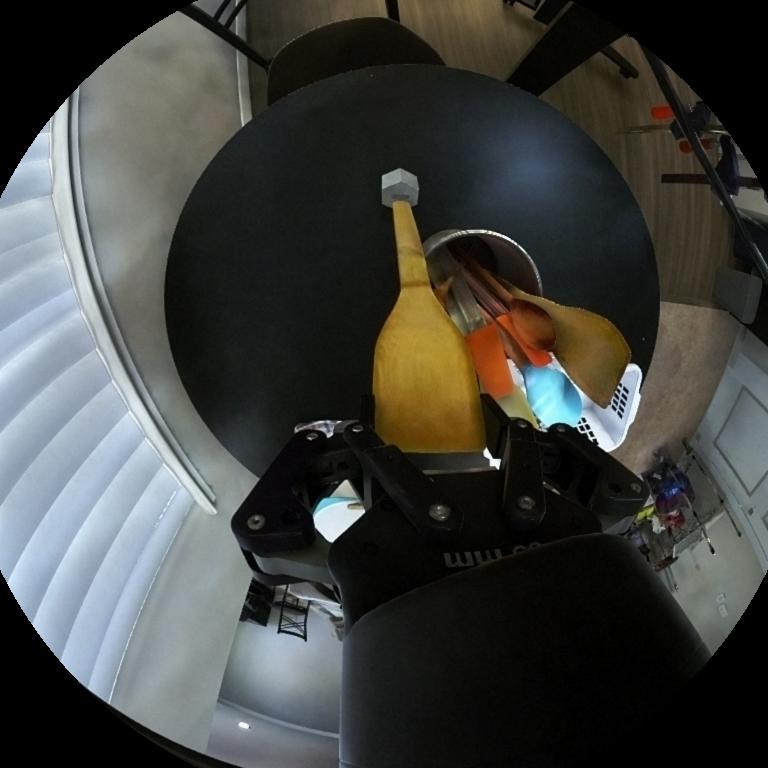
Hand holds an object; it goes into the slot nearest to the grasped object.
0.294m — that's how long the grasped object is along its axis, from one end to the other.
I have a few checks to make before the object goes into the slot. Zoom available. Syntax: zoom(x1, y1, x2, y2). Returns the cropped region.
zoom(350, 160, 450, 260)
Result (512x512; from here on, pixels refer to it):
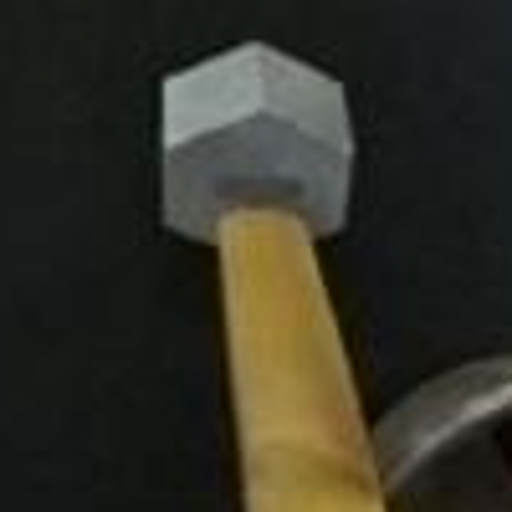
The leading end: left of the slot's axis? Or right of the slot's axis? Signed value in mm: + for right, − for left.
0
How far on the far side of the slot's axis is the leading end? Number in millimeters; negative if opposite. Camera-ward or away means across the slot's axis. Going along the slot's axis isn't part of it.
0
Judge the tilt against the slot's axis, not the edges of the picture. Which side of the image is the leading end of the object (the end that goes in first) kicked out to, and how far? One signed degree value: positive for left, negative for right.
2°
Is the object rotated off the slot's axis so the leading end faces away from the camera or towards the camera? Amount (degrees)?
16° away
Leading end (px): x=259, y=219
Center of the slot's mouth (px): x=257, y=188
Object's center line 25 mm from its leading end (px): x=266, y=261
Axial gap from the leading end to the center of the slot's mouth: 13 mm
